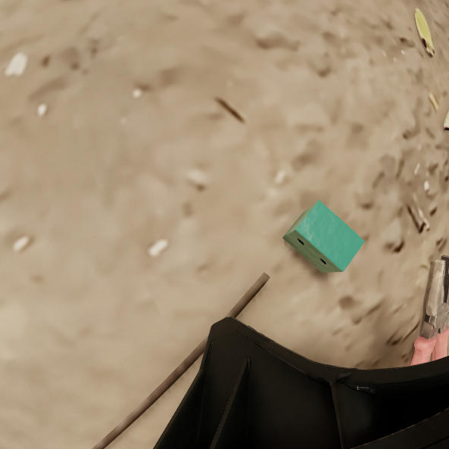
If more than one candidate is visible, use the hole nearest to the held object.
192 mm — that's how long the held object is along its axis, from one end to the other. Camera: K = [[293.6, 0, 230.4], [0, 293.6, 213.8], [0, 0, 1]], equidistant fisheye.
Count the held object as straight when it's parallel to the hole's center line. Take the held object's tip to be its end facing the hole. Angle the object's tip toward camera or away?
toward
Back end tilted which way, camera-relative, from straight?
Toward the camera.
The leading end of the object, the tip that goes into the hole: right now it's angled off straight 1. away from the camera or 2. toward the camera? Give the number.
1
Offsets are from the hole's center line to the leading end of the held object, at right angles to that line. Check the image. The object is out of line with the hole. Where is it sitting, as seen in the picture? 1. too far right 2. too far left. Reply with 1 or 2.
2
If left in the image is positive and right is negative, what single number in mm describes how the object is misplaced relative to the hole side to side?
+2 mm
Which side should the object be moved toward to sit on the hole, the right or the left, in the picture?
right
